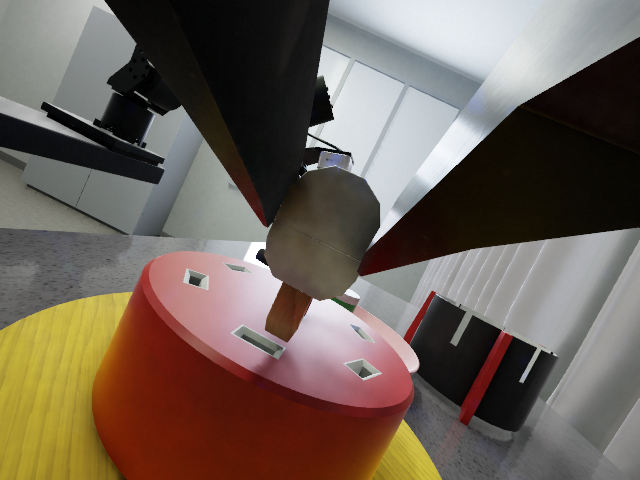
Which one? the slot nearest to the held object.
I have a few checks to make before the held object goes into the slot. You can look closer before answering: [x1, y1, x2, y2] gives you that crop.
[180, 230, 360, 410]
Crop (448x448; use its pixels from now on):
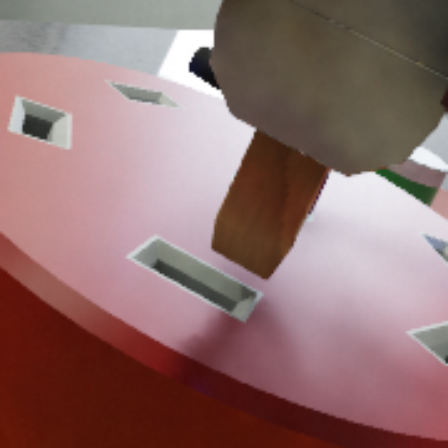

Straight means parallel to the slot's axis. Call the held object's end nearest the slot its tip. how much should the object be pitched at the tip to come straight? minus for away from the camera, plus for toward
+4°

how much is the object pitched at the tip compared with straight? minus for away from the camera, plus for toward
-4°

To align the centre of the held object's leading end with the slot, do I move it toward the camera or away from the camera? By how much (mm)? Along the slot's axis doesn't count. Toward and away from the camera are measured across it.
Toward, 4.0 mm
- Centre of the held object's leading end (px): (239, 263)
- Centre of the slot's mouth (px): (197, 276)
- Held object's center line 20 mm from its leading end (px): (312, 106)
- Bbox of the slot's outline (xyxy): [138, 242, 252, 313]
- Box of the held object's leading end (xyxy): [206, 244, 272, 283]
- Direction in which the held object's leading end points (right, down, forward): [-0.42, 0.90, 0.13]
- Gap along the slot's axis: 1.6 mm
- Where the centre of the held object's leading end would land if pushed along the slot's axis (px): (233, 275)
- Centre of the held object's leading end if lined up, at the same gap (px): (203, 263)
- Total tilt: 4°
